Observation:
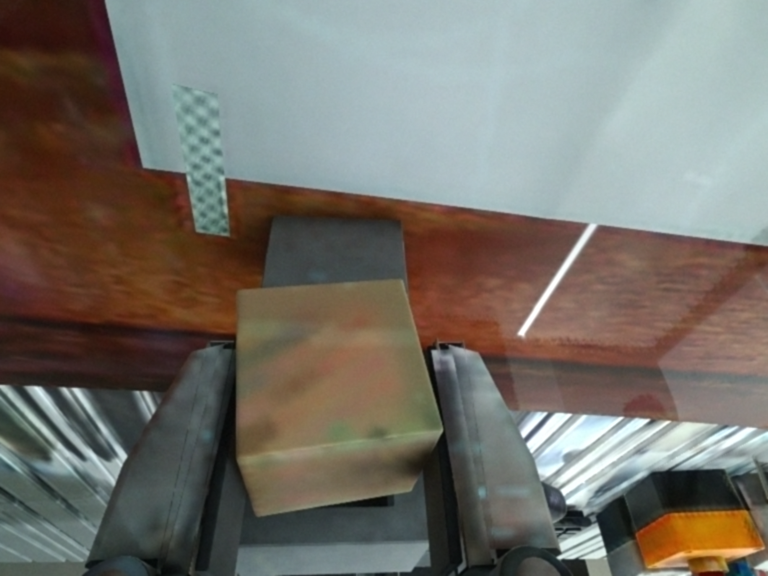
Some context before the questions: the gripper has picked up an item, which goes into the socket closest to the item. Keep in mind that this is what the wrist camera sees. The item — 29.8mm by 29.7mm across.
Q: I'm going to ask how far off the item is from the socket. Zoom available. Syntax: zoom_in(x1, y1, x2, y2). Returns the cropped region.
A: zoom_in(160, 186, 550, 576)
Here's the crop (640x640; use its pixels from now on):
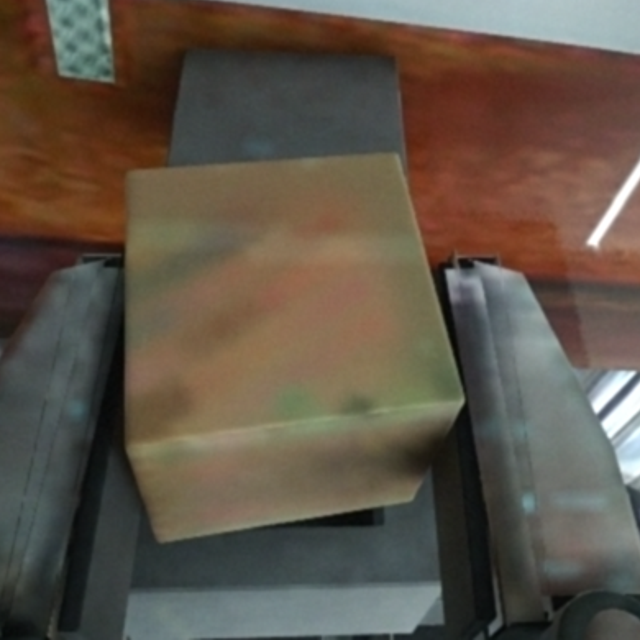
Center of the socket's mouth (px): (280, 421)
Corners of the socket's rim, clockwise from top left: (189, 329), (375, 331), (385, 525), (165, 529)
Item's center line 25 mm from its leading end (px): (281, 300)
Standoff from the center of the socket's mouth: 27 mm
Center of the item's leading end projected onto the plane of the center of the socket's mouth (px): (274, 472)

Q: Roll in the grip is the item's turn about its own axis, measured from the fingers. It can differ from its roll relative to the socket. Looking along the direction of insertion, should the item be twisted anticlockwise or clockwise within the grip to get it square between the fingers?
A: clockwise

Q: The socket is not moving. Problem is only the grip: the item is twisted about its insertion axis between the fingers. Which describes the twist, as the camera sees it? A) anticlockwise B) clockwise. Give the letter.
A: A

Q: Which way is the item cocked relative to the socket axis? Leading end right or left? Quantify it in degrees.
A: Left, 2°

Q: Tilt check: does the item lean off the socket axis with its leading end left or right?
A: Left

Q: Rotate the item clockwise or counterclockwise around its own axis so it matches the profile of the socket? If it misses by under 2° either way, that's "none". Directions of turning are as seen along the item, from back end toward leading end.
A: Clockwise

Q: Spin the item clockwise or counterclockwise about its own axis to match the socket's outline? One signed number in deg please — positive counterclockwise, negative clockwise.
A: -9

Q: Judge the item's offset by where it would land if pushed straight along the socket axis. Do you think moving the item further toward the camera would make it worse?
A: Yes
